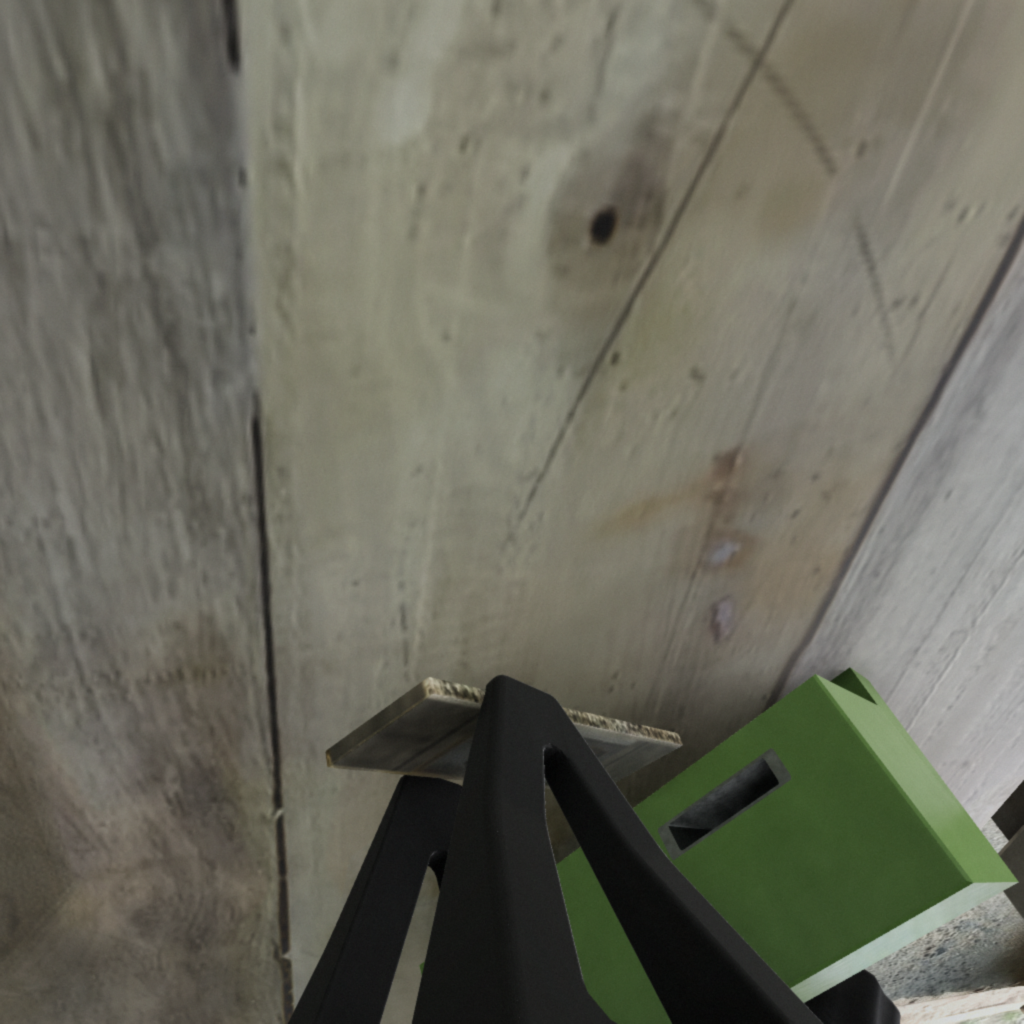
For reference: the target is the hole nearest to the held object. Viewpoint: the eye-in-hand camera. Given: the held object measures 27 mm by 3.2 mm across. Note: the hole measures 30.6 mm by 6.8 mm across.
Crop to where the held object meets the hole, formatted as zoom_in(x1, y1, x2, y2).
zoom_in(350, 380, 980, 1010)
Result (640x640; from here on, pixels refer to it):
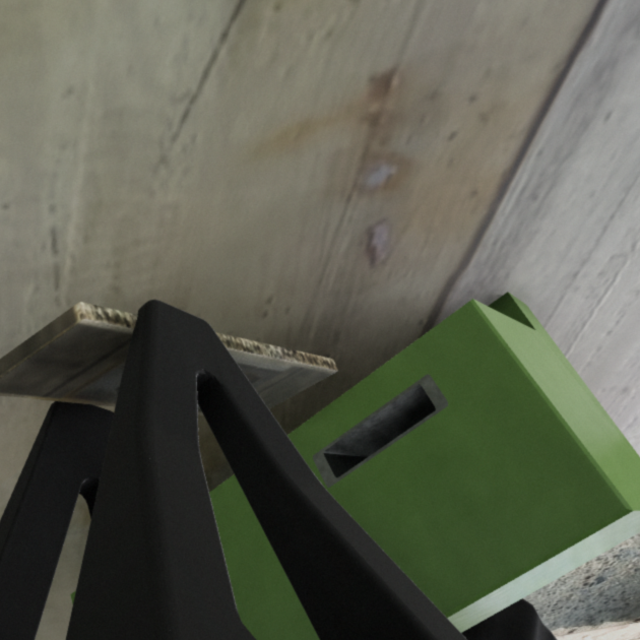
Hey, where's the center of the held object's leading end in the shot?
(290, 390)
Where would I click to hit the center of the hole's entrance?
(377, 431)
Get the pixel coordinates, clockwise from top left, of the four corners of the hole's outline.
(322, 452), (419, 383), (436, 409), (336, 479)
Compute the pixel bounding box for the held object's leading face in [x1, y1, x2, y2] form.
[245, 358, 339, 420]
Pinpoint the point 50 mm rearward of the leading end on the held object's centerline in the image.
(154, 369)
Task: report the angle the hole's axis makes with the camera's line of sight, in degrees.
26°
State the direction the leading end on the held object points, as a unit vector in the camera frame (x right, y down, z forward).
[0.64, 0.32, 0.70]
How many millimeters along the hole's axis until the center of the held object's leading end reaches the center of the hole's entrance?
16 mm
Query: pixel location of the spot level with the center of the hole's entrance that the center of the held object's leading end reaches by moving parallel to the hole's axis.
(324, 396)
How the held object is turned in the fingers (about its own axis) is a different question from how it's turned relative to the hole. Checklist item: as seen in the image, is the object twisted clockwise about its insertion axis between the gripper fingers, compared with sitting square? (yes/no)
Yes
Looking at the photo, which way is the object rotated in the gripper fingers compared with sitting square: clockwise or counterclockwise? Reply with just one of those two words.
clockwise
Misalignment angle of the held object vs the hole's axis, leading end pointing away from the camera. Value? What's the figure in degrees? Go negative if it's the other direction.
1
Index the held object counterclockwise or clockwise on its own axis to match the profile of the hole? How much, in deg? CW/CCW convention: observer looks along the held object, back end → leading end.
Counterclockwise, 7°
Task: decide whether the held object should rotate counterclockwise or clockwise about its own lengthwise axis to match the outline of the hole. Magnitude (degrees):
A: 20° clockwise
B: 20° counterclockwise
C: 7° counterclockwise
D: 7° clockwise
C
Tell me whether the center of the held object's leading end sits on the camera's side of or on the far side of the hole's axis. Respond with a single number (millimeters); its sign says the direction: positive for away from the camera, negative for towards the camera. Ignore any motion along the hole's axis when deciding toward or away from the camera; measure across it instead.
15
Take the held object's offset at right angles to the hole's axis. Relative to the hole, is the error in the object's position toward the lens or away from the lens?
Away from the lens
